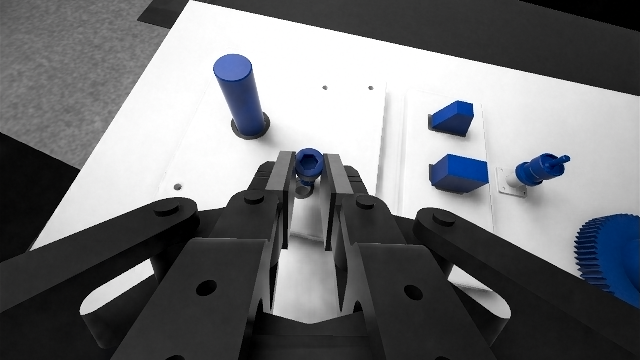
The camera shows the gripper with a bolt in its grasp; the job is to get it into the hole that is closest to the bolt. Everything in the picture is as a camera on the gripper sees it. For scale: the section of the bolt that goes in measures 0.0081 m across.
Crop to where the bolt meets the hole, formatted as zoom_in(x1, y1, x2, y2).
zoom_in(250, 140, 350, 240)
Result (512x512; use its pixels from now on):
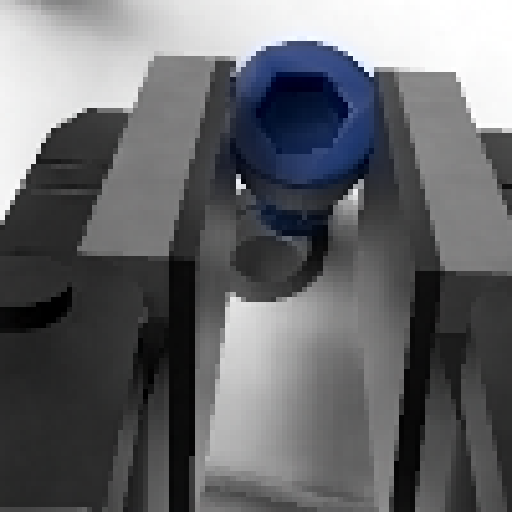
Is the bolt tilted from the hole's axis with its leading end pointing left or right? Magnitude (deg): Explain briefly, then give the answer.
Leading end at x=295, y=200
20 mm back along its center line: x=300, y=142
If it were straight, that would be at x=303, y=116
The difference has a component of 1.3 px left
At about 11.47 px/mm, that's 1.3 / 11.47 = 0.1 mm
Its tail end leans asin(0.1 / 20) = 0° that way
=> 0°
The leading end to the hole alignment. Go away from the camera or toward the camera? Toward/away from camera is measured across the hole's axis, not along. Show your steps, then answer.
Leading end at x=295, y=200, hole at x=267, y=242
Gap along the axis ≈ 1.9 mm
Pushed straight in, it lands at x=294, y=207
Its miss has a component of 37.0 px away from the camera
Scale that way ≈ 9.02 px/mm
Offset = 37.0 / 9.02 = 4.1 mm
=> toward
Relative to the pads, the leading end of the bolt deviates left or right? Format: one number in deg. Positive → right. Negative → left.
0
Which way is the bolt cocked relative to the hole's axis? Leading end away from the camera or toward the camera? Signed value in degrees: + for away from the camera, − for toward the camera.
+7
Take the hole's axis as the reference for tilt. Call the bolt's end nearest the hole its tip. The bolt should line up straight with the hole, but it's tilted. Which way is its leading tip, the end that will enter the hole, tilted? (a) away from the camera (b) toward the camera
a
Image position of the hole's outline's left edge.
x=224, y=239
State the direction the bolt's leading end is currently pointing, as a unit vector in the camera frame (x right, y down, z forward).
[-0.07, 0.25, 0.97]
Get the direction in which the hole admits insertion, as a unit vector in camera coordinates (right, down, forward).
[-0.09, 0.37, 0.93]
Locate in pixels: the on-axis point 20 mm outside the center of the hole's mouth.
x=270, y=165
